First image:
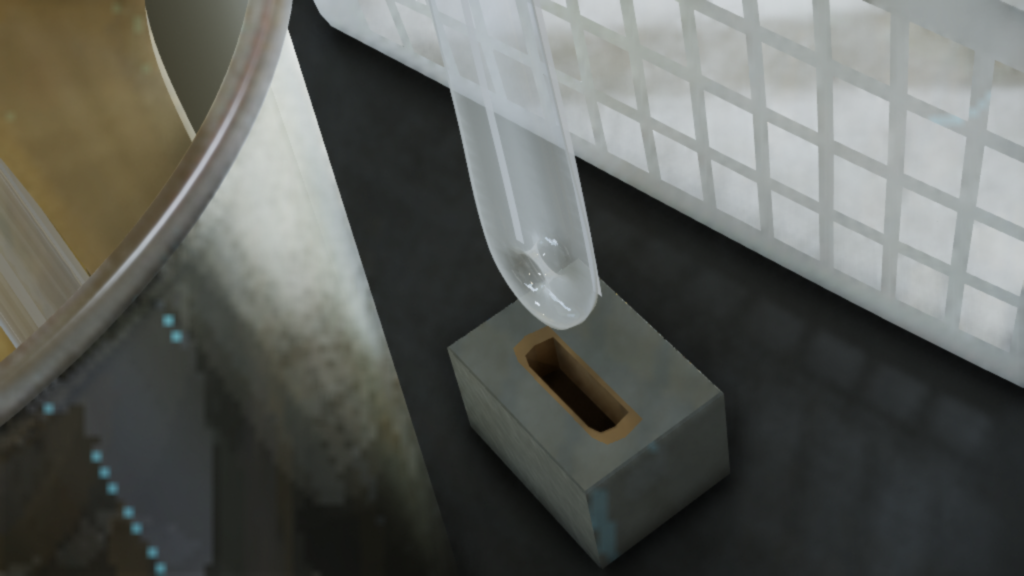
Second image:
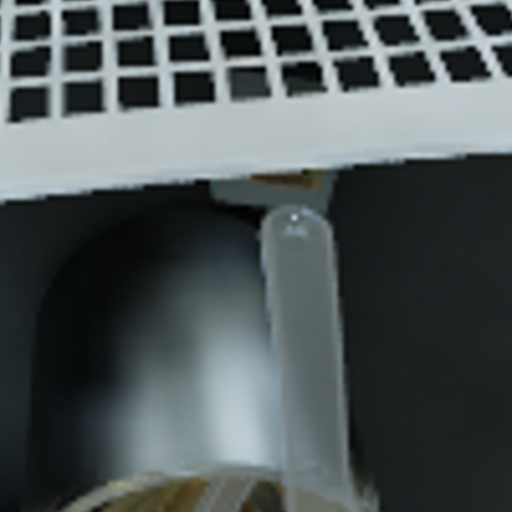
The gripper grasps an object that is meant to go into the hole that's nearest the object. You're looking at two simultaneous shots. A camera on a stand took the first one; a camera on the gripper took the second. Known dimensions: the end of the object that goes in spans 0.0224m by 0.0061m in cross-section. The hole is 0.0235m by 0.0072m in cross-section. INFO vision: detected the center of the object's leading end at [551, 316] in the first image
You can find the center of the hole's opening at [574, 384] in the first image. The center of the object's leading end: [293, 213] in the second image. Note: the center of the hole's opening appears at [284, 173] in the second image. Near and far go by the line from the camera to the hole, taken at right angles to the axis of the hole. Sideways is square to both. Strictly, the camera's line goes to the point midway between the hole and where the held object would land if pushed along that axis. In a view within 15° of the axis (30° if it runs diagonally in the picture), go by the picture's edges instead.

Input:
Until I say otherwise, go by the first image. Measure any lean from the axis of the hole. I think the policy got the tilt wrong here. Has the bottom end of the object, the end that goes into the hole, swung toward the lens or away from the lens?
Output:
toward
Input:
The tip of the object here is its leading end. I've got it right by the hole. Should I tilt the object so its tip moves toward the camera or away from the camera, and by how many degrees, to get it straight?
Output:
Tip away from the camera, 7°
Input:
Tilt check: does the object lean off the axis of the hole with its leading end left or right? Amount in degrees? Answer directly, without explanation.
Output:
0 degrees
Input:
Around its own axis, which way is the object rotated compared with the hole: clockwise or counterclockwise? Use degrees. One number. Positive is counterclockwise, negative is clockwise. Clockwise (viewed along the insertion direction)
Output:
6
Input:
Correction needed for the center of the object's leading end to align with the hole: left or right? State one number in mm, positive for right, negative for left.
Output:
1.4
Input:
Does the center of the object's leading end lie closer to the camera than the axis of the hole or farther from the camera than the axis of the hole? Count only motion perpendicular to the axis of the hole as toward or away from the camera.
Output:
Closer
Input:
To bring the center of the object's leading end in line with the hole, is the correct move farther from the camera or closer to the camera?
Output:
Farther
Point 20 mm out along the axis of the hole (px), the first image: [560, 317]
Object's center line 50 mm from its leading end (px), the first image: [501, 81]
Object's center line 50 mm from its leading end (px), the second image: [302, 290]
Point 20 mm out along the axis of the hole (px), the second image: [292, 203]
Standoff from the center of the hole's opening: 22.4 mm
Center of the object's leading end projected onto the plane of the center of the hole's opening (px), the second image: [284, 178]
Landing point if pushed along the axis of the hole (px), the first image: [567, 392]
